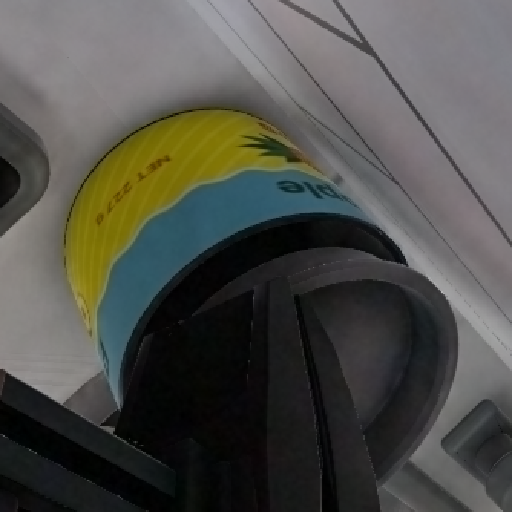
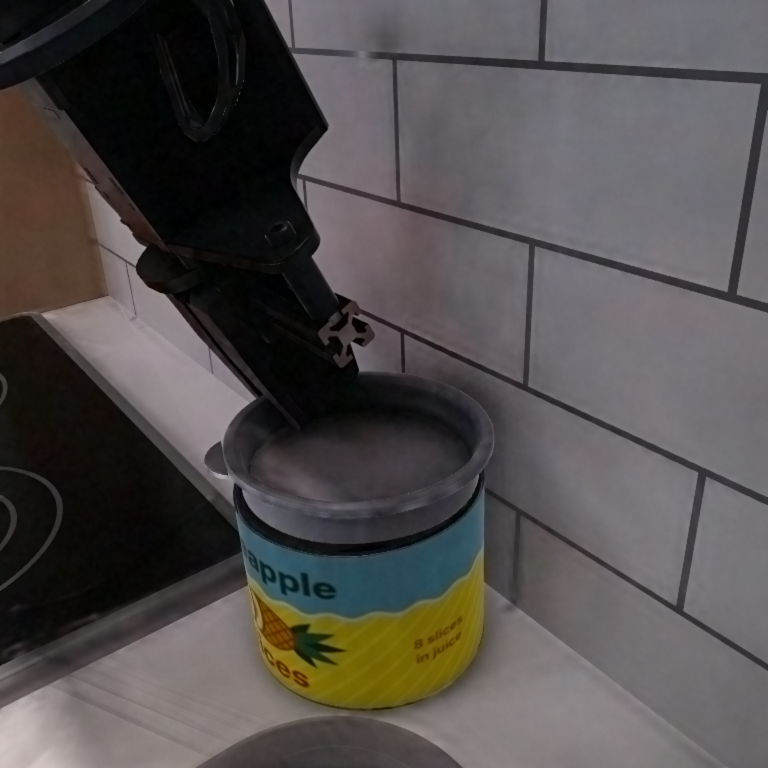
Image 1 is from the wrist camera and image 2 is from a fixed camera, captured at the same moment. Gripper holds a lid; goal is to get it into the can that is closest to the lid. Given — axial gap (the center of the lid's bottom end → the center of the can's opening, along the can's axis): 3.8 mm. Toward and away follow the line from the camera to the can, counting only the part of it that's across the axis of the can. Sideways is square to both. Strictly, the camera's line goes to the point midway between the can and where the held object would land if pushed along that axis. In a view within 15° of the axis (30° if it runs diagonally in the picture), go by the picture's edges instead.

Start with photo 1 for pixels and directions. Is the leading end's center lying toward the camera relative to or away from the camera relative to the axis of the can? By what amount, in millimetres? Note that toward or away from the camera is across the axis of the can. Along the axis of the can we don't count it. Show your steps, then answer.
Photo 1: leading end at (288, 375), can at (277, 352)
Photo 2: leading end at (360, 470), can at (358, 476)
Let g be the gap along the axis, d the offset away from photo 1's camera, and s the offset to the right in photo 1
s ≈ -0.6 mm
In photo 1 it looks 5.0 mm out along the axis: 0.73 g + 0.68 d = 5.0
In photo 2 it looks 1.2 mm out along the axis: 0.83 g - 0.53 d + 0.19 s = 1.2
Solving: g = 3.7 mm, d = 3.4 mm
Answer: Away, 3.4 mm
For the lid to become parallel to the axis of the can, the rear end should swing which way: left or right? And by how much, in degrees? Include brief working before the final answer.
Leading end at (288, 375)
10 mm back along its center line: (312, 408)
If it were straight, that would be at (311, 409)
The difference has a component of 1.3 px right
At about 5.36 px/mm, that's 1.3 / 5.36 = 0.2 mm
Its rear end leans asin(0.2 / 10) = 1° that way, so its leading end points left
Answer: Left, 1 deg
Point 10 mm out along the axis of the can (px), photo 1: (298, 384)
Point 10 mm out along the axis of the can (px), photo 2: (356, 442)
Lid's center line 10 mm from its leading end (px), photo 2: (358, 436)
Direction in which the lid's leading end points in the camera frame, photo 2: [0.03, 0.89, 0.46]
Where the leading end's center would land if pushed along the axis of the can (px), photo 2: (361, 483)
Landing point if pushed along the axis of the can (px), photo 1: (280, 363)
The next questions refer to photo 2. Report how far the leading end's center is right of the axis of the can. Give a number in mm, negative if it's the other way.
0.6
